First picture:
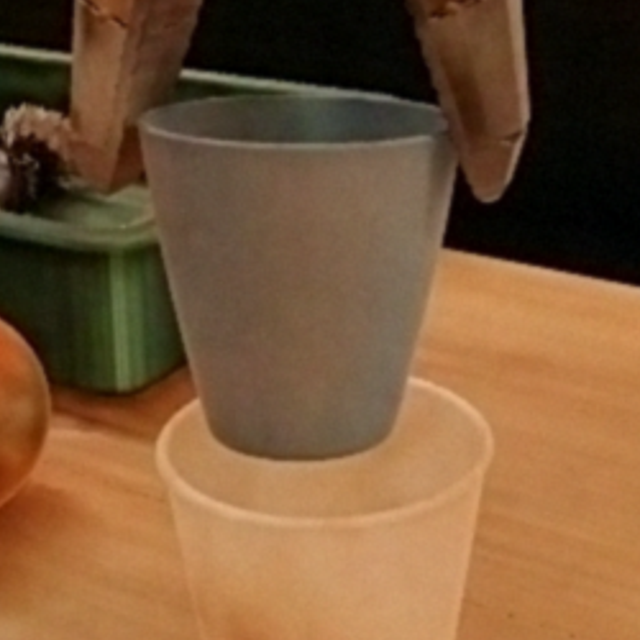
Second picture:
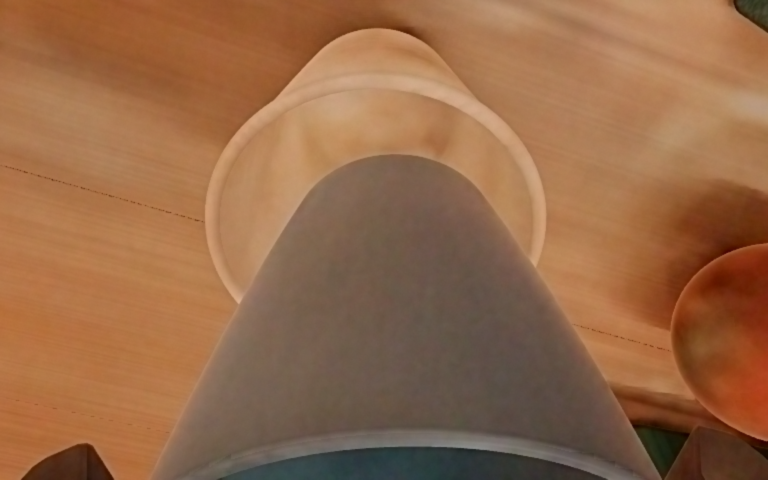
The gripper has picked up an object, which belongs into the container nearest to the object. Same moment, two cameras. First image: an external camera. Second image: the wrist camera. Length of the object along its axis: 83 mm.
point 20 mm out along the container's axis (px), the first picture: (324, 367)
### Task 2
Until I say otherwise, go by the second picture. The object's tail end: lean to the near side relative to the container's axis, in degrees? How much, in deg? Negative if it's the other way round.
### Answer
-6
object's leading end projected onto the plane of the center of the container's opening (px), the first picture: (302, 445)
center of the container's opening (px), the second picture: (375, 243)
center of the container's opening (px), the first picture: (325, 436)
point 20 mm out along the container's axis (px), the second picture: (373, 292)
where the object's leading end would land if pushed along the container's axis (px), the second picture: (393, 222)
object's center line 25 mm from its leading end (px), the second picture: (395, 305)
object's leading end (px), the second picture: (393, 232)
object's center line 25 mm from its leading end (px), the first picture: (301, 338)
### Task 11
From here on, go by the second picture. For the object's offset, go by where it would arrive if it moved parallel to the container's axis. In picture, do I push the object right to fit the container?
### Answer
No
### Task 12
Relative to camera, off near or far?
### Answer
Near
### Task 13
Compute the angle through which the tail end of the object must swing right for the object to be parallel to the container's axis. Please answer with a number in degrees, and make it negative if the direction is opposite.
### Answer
-1
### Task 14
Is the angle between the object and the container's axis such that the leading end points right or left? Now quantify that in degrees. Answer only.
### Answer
1° left
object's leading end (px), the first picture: (301, 429)
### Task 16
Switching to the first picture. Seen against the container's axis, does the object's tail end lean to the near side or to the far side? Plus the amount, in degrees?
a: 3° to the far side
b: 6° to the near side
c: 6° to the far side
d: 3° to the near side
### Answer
c
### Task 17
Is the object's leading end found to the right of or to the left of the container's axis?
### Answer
left
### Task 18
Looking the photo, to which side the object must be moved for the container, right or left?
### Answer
Right
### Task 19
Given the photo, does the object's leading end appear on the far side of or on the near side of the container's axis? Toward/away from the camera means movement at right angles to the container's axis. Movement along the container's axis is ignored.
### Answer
near side
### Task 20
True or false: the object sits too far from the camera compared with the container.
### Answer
False
